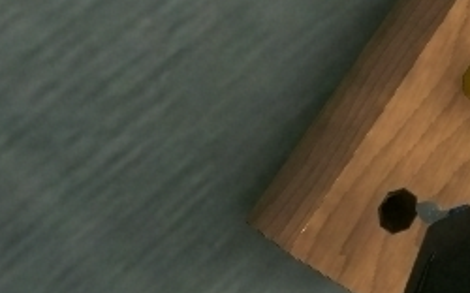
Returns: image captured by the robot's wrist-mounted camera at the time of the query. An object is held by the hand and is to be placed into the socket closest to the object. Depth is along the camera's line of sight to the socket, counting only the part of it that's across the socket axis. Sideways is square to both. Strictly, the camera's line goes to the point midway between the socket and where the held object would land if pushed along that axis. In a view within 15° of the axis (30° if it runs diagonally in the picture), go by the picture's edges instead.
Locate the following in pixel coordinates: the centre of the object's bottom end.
(418, 206)

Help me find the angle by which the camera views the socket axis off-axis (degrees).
31.6°

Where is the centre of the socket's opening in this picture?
(398, 211)

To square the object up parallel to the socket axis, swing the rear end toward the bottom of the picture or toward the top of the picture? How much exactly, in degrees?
Up, 1.0°

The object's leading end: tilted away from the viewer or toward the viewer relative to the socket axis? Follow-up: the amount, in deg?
Away, 0.9°

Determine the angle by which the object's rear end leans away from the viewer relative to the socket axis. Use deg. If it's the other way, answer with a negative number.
-0.9

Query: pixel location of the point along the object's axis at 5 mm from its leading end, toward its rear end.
(430, 212)

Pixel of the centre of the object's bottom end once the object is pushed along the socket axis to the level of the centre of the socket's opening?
(406, 200)

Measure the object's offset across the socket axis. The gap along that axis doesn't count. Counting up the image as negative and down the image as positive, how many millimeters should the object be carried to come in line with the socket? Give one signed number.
+3 mm

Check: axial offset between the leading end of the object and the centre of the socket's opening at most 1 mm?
No

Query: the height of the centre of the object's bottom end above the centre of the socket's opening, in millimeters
5 mm

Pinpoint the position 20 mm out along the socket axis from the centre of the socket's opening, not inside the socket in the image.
(447, 236)
